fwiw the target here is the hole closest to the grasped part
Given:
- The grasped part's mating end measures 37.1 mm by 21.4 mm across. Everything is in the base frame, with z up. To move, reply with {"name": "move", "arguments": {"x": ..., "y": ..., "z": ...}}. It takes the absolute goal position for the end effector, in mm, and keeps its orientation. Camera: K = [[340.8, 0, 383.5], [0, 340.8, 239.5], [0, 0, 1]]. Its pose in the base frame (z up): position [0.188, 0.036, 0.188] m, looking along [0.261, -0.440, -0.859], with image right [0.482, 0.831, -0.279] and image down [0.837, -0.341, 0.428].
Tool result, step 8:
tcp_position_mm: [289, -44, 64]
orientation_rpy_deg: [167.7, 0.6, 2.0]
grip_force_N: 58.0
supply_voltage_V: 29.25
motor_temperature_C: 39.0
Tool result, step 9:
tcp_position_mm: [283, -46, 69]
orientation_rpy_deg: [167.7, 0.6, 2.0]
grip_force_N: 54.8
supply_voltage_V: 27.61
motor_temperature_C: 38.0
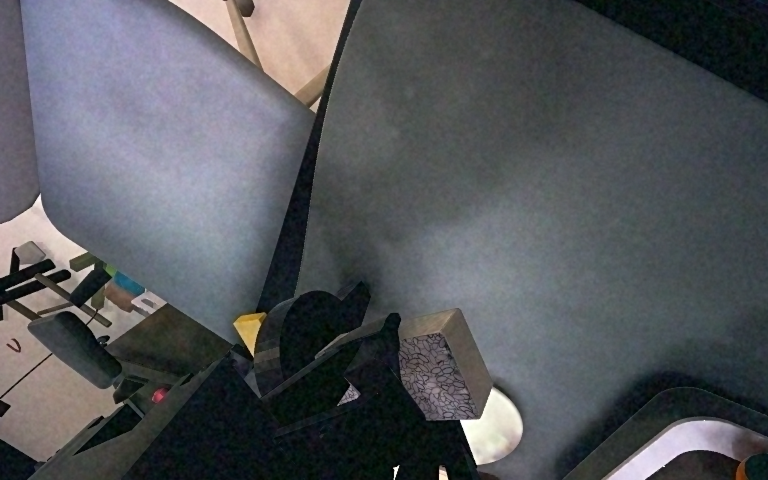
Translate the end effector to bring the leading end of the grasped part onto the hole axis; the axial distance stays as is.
{"name": "move", "arguments": {"x": 275, "y": -46, "z": 58}}
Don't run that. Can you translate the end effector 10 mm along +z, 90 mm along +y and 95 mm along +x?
{"name": "move", "arguments": {"x": 378, "y": 44, "z": 79}}
